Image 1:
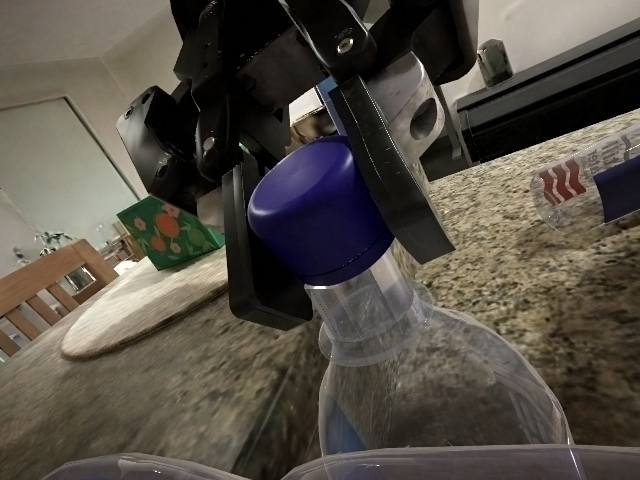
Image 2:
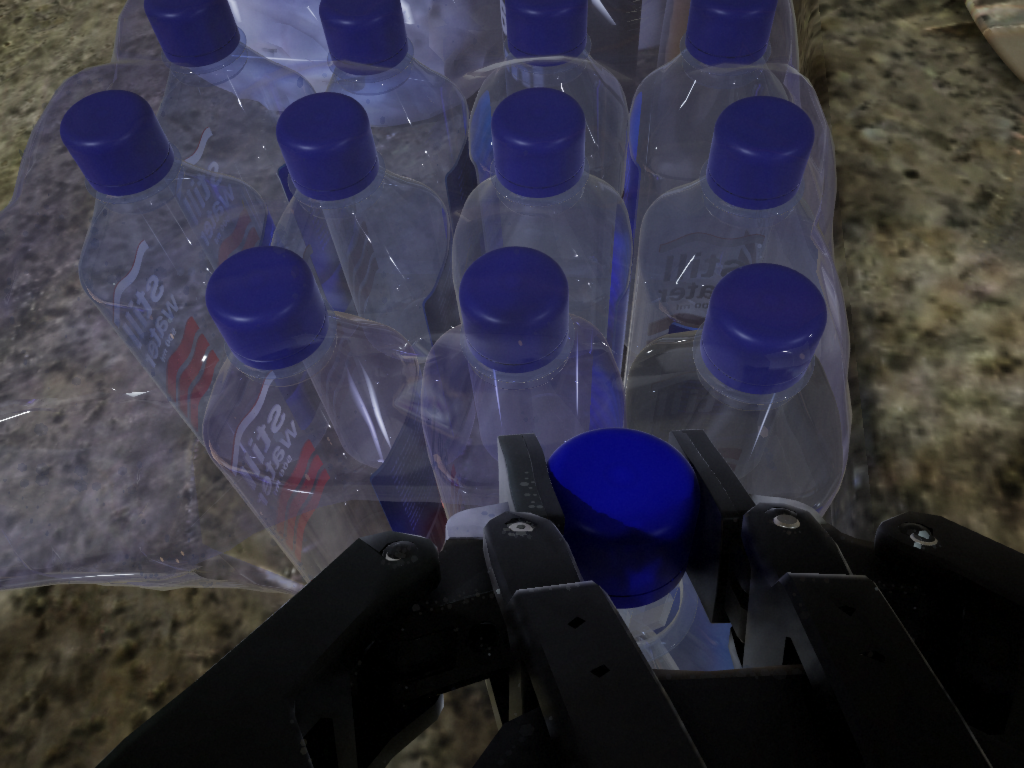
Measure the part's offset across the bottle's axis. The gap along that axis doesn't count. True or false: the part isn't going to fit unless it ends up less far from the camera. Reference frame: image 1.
False
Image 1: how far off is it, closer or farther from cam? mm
closer, 1.5 mm
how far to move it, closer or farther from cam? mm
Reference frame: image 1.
farther, 1.5 mm
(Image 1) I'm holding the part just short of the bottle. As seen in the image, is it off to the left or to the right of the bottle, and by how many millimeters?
To the right, 3.0 mm
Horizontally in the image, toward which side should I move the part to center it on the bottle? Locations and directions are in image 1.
The left.
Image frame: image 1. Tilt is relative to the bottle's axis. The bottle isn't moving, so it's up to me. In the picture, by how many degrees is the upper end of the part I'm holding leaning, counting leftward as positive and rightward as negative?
7.8°
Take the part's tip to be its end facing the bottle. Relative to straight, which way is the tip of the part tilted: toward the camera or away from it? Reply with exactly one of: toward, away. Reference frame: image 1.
away
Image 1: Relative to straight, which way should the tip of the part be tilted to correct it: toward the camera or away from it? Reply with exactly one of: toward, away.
toward
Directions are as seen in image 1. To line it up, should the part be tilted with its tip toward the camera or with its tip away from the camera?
Tilt it 14.5° with its tip toward the camera.
